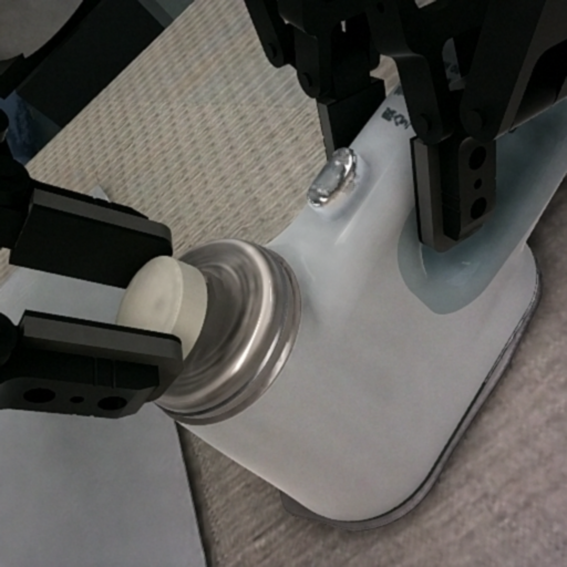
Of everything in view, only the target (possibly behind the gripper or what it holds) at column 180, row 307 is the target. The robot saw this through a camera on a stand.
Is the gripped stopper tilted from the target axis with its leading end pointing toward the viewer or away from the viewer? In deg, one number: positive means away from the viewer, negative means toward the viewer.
-8

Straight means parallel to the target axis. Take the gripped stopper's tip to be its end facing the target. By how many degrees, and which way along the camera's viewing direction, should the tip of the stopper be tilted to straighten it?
8° away from the camera

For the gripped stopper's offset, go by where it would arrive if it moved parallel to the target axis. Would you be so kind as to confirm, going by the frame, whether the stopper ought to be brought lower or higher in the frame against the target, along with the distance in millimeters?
Higher, 4.1 mm

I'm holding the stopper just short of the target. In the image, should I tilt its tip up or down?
Down

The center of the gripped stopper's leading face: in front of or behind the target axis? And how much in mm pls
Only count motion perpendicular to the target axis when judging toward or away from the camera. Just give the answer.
In front, 4.3 mm

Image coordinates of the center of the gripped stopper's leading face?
[171, 319]

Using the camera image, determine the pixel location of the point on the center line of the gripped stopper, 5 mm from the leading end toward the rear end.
[155, 313]

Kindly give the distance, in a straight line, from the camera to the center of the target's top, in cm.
18.5 cm

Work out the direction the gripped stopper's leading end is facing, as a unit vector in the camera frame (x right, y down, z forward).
[0.71, 0.32, 0.62]

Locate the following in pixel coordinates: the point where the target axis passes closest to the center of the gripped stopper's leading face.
[170, 300]

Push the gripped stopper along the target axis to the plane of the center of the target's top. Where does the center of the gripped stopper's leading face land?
[181, 325]

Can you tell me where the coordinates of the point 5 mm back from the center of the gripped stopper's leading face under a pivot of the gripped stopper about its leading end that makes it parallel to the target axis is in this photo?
[158, 311]
